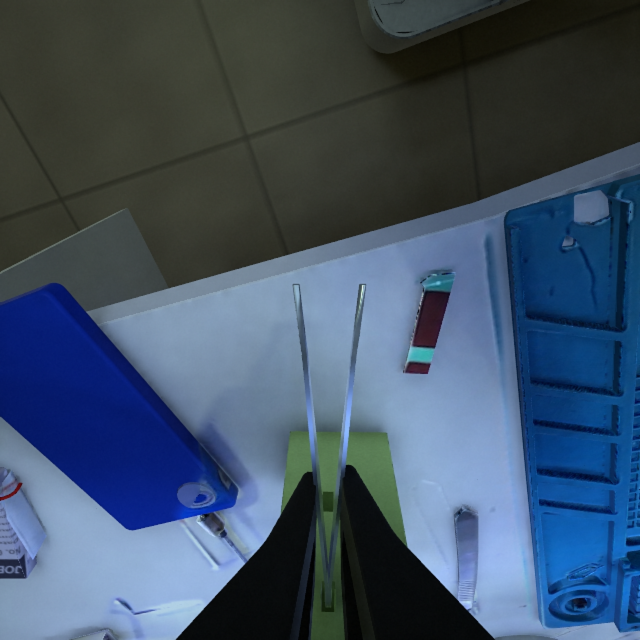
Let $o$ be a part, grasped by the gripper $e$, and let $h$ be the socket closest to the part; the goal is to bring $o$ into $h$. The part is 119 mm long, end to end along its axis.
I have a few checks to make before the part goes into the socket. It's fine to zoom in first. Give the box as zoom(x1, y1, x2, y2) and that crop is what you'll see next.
zoom(270, 510, 400, 640)
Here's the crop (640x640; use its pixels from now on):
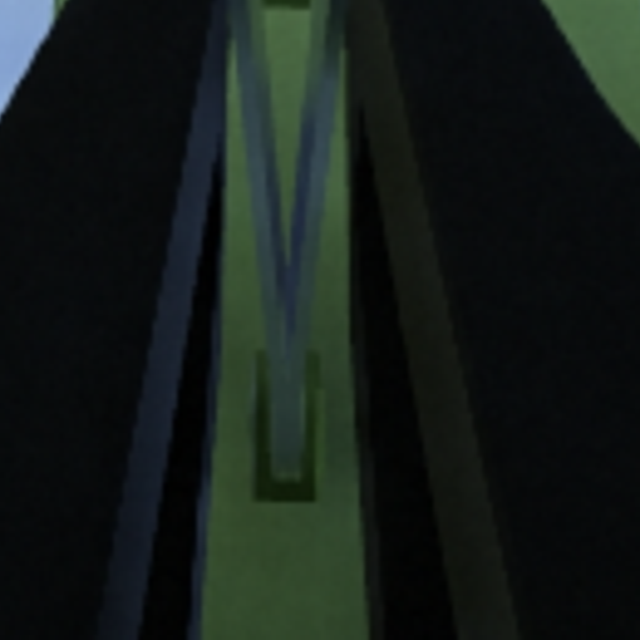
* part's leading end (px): (286, 441)
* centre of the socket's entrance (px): (286, 424)
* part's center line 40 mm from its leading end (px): (286, 116)
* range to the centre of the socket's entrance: 16.9 cm
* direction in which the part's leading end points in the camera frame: [0.01, 0.84, 0.54]
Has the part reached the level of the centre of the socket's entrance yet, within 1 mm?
yes
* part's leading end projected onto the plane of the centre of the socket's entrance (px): (286, 448)
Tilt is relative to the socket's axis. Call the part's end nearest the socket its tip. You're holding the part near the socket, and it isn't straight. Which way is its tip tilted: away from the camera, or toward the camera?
away
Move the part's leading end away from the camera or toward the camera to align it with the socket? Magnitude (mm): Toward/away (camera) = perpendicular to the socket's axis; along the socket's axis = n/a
away, 1.6 mm
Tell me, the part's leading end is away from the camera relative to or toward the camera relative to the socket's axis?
toward
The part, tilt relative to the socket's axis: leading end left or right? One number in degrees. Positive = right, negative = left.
0
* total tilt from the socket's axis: 4°
